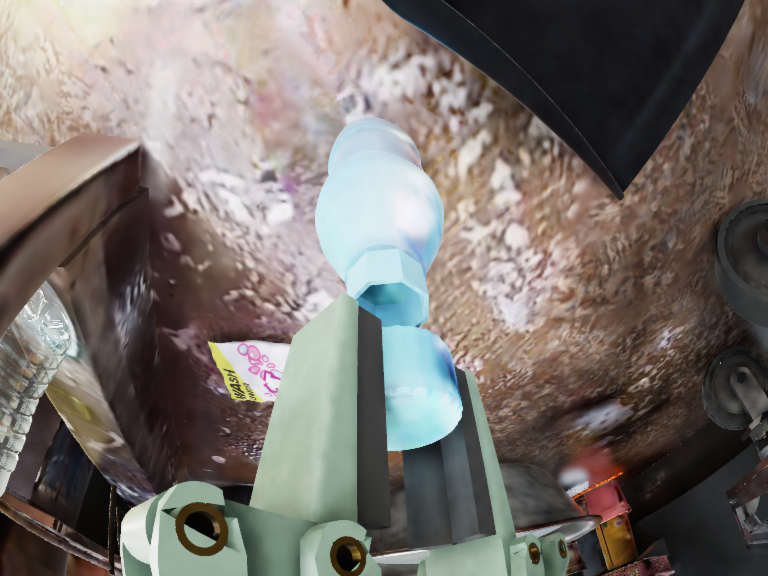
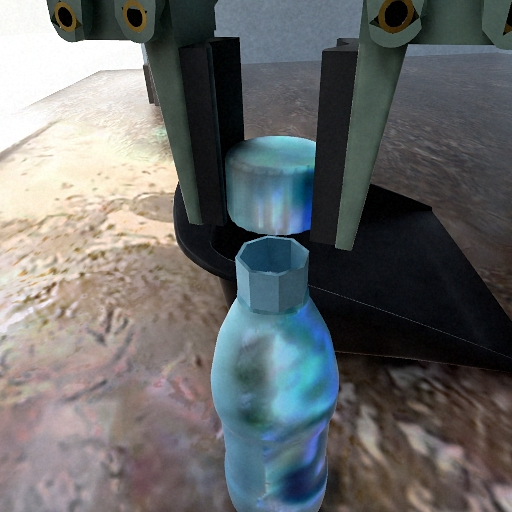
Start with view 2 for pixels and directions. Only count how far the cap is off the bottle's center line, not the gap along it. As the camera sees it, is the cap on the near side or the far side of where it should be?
the near side
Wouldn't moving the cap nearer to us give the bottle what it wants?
No
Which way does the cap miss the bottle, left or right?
right
